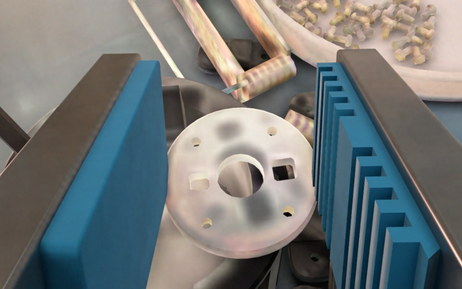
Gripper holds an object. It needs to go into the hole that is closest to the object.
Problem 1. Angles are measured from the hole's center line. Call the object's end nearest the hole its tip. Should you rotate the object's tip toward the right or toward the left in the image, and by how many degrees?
Toward the left, 1.6°
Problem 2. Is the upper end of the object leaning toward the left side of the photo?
Yes
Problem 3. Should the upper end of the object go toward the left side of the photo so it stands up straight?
No
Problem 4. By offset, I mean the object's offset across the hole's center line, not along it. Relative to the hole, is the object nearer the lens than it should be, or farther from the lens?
Nearer
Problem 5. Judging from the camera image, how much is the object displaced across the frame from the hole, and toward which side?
16.7 mm toward the right
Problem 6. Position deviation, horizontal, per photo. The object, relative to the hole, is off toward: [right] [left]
Right
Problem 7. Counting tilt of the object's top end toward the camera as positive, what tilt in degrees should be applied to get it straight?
-5.0°
